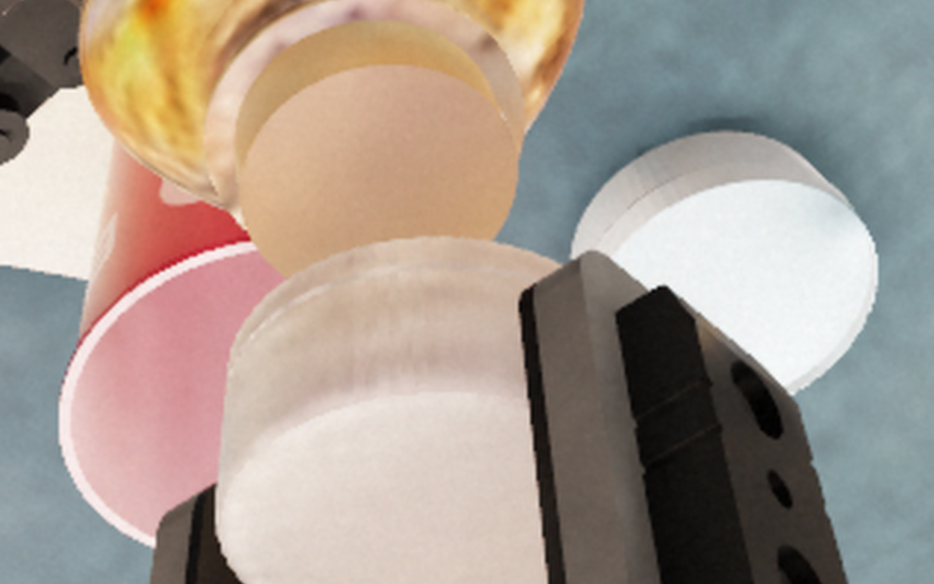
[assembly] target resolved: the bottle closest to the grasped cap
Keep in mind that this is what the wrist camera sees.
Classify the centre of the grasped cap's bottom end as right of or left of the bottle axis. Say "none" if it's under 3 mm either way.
none
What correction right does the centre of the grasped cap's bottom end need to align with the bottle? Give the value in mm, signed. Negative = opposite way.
0
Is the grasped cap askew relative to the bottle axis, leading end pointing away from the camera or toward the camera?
toward
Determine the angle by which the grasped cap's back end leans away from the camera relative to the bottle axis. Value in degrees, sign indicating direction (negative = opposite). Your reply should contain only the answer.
6.8
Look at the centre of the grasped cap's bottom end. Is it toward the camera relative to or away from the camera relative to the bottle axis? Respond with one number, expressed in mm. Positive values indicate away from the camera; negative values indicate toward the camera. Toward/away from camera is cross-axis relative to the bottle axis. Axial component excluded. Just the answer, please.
0
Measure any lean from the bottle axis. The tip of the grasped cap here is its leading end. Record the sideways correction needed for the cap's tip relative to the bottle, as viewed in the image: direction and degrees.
Left, 9.7°
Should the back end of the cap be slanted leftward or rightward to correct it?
It should be slanted rightward.
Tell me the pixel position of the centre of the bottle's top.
(381, 187)
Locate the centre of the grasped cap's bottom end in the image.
(431, 376)
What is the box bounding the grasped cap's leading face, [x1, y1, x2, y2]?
[227, 235, 634, 498]
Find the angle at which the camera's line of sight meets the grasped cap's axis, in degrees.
51.5 degrees
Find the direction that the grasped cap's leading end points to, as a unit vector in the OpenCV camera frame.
[-0.02, -0.59, 0.81]
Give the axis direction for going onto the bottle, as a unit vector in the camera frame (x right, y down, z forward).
[-0.16, -0.46, 0.88]
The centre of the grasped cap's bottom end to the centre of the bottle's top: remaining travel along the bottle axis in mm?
30 mm
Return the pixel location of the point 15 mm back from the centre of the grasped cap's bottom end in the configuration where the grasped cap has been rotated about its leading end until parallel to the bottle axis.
(462, 497)
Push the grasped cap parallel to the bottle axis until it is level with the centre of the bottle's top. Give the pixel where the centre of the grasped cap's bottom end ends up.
(382, 187)
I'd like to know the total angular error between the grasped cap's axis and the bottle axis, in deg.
11.8 degrees
